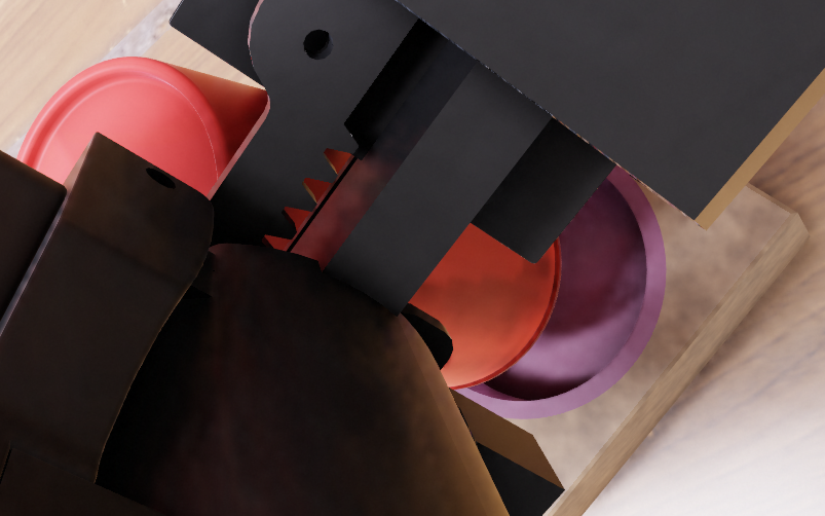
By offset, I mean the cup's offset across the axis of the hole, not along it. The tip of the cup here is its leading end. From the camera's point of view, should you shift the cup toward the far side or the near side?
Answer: The near side
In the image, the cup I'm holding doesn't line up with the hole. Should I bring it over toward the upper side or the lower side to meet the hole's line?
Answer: upper
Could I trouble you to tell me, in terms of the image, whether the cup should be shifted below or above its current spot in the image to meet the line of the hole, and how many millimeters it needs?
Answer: Above, 4.8 mm
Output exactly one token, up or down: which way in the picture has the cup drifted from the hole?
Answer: down
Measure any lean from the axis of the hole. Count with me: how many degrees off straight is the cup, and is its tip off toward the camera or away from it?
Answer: 3 degrees, away from the camera.
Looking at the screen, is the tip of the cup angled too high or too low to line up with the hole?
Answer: Too high
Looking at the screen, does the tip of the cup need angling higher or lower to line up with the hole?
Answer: Lower
